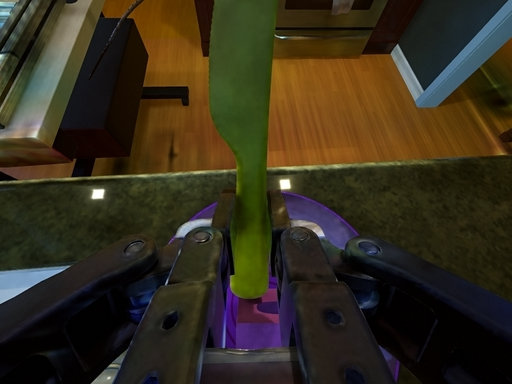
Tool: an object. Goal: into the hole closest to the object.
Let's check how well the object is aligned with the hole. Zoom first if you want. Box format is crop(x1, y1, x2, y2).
crop(130, 180, 330, 380)
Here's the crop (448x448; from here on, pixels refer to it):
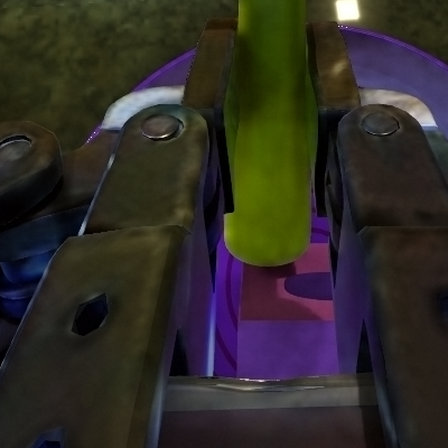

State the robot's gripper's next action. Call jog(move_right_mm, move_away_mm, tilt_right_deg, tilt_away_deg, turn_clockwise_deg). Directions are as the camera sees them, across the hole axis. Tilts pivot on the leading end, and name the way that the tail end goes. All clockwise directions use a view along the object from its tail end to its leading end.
jog(17.7, -2.4, -1, 20, 0)

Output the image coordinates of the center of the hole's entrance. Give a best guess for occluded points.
(330, 285)

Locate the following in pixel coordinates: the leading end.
(267, 261)

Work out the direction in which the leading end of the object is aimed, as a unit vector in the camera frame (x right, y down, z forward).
[-0.03, 0.88, 0.48]

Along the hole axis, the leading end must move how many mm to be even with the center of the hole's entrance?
4.3 mm

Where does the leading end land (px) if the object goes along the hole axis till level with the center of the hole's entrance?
(266, 275)

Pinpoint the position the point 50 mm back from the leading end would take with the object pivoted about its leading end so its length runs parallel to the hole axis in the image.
(272, 87)
